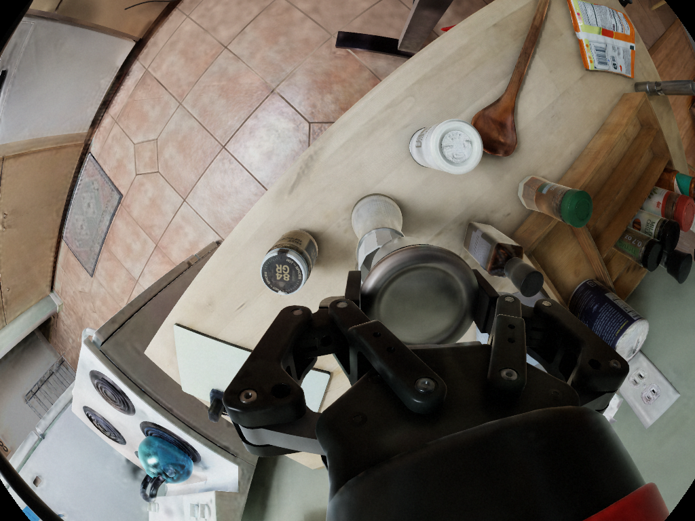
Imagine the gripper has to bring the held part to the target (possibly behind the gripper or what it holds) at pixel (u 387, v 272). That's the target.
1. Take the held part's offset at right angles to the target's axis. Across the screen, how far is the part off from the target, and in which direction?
13 mm to the right

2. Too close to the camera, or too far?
Too close.

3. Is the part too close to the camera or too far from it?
Too close

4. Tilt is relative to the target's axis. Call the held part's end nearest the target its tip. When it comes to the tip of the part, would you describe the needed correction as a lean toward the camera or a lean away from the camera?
Toward

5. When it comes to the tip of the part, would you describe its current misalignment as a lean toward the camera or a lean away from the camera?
Away

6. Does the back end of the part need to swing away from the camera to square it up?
Yes
